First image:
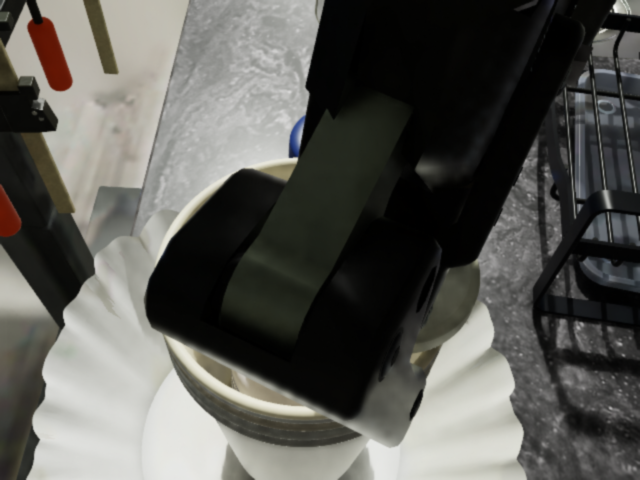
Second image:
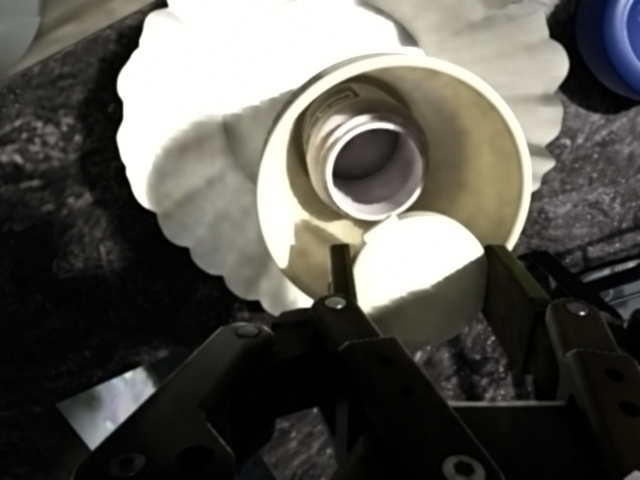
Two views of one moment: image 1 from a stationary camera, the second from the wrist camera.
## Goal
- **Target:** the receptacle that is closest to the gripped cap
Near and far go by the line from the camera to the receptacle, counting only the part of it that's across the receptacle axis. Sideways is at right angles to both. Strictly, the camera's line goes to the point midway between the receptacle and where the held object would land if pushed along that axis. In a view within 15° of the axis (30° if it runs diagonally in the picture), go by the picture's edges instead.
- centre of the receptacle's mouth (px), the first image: [306, 270]
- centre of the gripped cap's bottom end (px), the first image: [396, 282]
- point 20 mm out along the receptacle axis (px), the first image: [308, 230]
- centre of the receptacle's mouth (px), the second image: [395, 200]
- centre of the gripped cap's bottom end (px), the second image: [415, 276]
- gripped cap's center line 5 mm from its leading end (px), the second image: [418, 282]
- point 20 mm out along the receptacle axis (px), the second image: [408, 222]
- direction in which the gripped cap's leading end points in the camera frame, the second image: [-0.02, -0.32, 0.95]
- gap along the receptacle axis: 3.2 mm
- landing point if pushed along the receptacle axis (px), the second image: [413, 272]
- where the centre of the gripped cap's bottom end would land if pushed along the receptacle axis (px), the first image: [394, 287]

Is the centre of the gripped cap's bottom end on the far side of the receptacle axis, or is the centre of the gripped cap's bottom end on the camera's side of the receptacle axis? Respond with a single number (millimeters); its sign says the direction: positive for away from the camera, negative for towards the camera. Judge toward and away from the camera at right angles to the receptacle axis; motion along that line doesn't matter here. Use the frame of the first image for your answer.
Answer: -1.3

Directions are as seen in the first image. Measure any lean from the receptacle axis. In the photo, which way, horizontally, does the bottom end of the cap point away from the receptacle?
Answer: Right

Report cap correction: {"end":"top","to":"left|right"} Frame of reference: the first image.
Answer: {"end":"top","to":"right"}

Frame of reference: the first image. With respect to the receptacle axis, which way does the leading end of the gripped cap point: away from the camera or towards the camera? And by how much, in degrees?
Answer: away, 1°

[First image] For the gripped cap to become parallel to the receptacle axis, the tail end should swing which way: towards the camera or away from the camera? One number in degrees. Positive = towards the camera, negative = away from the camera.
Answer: -1
